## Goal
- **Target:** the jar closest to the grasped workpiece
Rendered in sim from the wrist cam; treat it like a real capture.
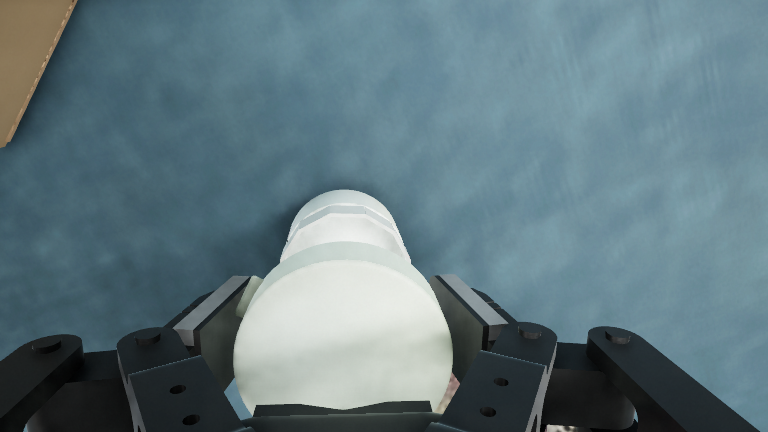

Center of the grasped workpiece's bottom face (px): [345, 333]
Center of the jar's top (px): [346, 276]
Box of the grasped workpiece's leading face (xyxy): [245, 240, 441, 418]
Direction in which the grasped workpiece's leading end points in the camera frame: [-0.07, -0.25, 0.96]
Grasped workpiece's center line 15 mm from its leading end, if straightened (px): [346, 363]
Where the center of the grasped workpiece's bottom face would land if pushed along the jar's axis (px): [342, 260]
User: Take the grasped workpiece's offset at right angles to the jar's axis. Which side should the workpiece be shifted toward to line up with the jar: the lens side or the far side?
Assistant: the far side
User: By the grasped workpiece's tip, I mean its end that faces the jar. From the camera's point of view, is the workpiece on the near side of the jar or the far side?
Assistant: The near side.
